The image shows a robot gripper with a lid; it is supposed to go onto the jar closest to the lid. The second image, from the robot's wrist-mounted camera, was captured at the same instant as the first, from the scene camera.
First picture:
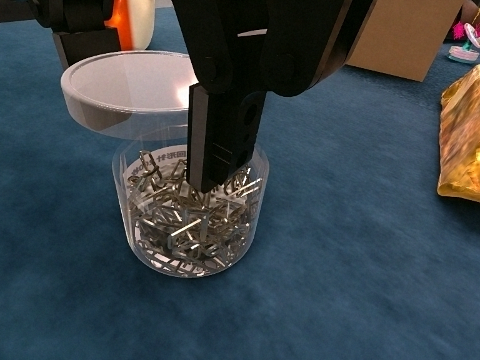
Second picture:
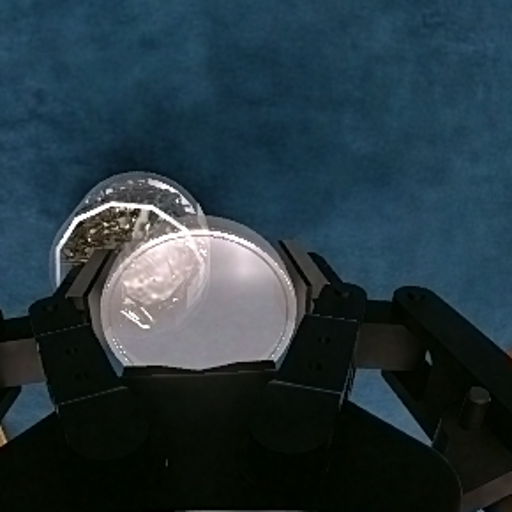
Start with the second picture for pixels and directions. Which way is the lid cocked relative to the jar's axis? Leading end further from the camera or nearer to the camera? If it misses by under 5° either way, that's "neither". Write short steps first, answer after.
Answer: Leading end at [198, 304]
10 mm back along its center line: [198, 321]
If it were straight, that would be at [198, 321]
The difference has a component of 0.1 px nearer to the camera
At about 2.99 px/mm, that's 0.1 / 2.99 = 0.0 mm
Its back end leans asin(0.0 / 10) = 0° that way
Answer: neither

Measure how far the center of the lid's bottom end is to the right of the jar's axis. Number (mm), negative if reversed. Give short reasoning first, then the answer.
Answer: Leading end at [198, 304], jar at [128, 274]
Gap along the axis ≈ 13.5 mm
Pushed straight on, it lands at [198, 284]
Its miss has a component of 71.1 px to the right
Scale that way ≈ 3.04 px/mm
Offset = 71.1 / 3.04 = 23.4 mm
Answer: 23.4
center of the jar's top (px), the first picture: [194, 159]
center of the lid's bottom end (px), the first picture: [155, 99]
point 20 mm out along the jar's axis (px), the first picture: [194, 107]
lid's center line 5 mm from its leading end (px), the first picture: [154, 85]
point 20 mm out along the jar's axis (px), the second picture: [118, 304]
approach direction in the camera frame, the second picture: [0.04, -0.35, 0.94]
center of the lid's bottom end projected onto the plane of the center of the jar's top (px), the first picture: [158, 130]
